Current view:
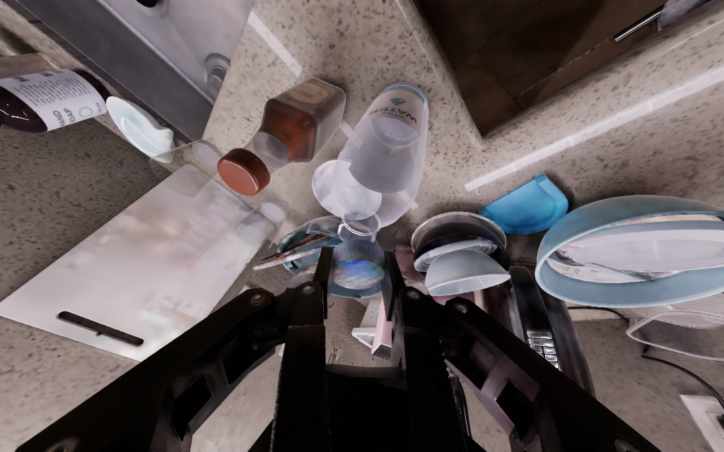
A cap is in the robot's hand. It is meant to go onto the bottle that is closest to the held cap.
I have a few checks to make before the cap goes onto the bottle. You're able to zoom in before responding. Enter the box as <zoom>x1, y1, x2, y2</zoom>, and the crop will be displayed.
<zoom>270, 190, 390, 310</zoom>
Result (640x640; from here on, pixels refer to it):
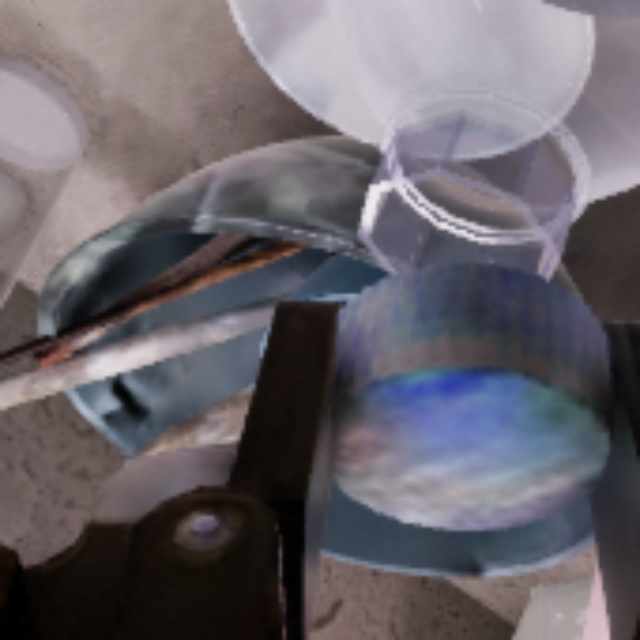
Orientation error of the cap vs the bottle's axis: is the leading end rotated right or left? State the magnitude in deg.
left, 13°
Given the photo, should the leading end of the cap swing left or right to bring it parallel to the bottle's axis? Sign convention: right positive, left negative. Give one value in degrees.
13
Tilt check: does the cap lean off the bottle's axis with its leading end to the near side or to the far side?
far side
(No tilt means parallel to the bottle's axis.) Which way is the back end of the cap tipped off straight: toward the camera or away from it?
The back end is tipped toward the camera.
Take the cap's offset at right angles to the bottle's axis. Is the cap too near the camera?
Yes
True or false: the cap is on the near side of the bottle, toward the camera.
True
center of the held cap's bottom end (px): (467, 354)
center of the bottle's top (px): (457, 245)
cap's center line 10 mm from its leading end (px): (466, 426)
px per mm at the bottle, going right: 7.7
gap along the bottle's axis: 17.4 mm
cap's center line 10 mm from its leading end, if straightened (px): (444, 426)
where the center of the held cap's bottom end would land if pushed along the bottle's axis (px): (503, 245)
